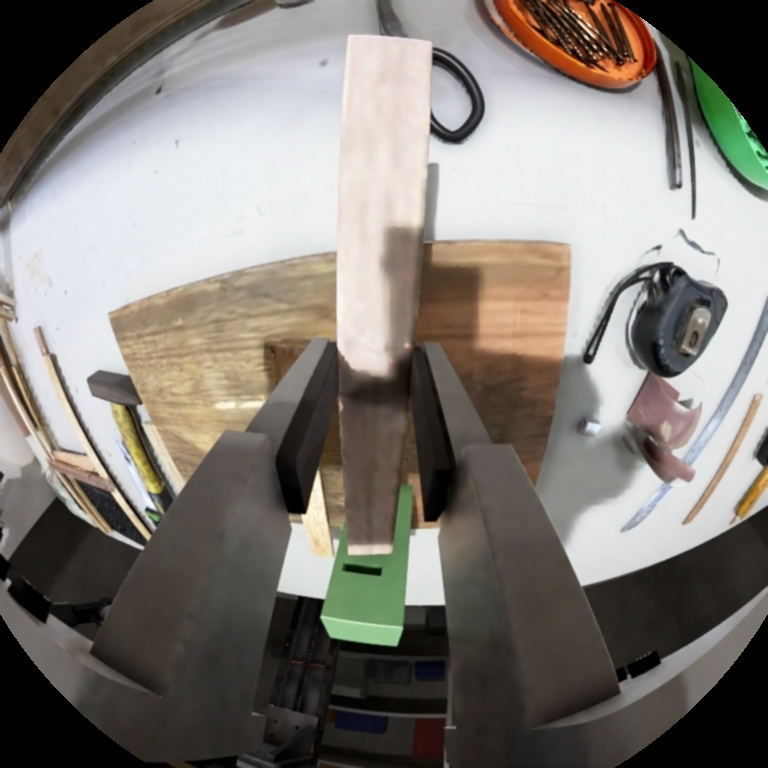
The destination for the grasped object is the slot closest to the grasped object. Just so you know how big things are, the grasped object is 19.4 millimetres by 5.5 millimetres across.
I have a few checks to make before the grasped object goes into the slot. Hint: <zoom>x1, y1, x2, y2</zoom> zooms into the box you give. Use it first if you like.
<zoom>280, 450, 450, 620</zoom>
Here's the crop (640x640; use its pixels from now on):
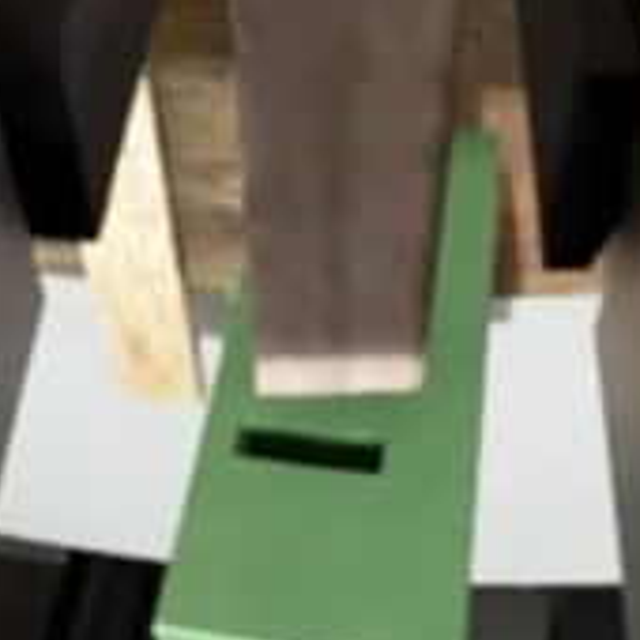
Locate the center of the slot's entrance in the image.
[309, 446]
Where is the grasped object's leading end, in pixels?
[339, 375]
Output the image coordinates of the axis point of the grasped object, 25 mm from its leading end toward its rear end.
[341, 256]
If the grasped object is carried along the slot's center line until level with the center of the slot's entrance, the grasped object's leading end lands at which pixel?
[339, 460]
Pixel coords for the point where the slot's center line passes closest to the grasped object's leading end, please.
[305, 360]
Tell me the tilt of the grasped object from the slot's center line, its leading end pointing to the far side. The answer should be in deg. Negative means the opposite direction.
-0.5
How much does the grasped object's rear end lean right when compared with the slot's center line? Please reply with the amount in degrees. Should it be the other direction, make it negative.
0.7
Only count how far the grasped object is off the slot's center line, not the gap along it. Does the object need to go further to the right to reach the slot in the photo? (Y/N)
N
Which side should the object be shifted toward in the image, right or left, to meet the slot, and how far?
Left, 4 mm
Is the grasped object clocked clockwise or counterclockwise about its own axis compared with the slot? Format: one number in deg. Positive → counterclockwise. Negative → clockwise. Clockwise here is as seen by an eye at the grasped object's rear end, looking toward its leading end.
11.4
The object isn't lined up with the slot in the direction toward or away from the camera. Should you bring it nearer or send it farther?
Farther
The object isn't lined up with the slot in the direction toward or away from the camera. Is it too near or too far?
Too near
